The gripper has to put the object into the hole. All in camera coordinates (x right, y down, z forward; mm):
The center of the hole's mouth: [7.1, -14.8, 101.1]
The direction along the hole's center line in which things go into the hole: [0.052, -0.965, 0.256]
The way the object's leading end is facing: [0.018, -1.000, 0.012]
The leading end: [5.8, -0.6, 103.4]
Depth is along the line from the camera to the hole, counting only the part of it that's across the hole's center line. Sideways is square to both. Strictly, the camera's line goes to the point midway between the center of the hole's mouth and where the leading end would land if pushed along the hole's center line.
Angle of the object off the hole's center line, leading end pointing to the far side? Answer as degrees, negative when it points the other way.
-14

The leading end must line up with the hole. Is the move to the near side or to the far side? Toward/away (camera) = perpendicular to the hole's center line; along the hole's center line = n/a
Near side

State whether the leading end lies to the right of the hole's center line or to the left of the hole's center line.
Left

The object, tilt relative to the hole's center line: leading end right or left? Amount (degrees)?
Left, 1°
